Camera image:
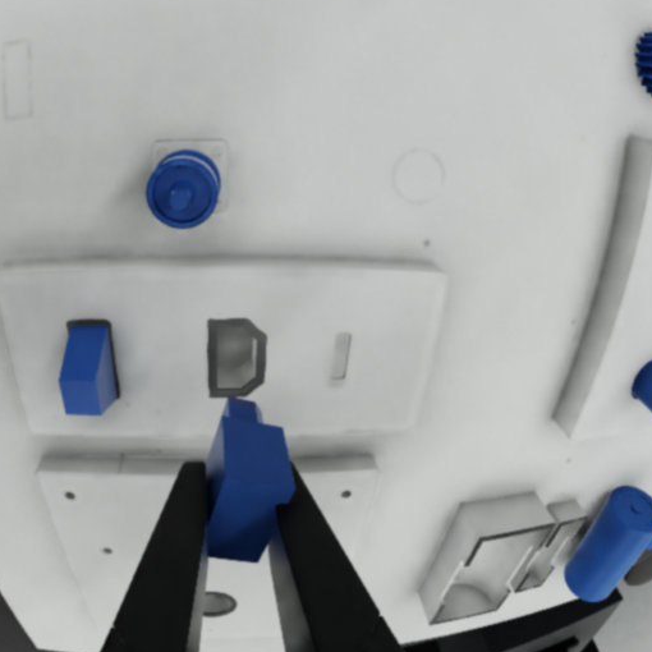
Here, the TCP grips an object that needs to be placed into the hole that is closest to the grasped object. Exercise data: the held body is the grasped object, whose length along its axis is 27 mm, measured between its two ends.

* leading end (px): [235, 430]
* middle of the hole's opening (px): [236, 359]
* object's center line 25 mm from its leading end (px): [242, 517]
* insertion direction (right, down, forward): [-0.04, -0.48, 0.88]
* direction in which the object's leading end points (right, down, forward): [-0.06, -0.48, 0.88]
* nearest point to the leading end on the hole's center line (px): [241, 416]
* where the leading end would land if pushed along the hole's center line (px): [231, 372]
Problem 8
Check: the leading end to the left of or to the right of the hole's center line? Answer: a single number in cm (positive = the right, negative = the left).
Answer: -0.14
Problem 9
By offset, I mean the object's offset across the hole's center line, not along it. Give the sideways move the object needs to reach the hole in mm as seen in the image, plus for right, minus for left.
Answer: +1.4 mm
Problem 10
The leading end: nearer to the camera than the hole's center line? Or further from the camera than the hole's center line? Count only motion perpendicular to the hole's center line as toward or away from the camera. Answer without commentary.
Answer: further
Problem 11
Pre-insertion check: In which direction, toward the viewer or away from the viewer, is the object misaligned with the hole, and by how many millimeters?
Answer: Away from the viewer, 3.6 mm
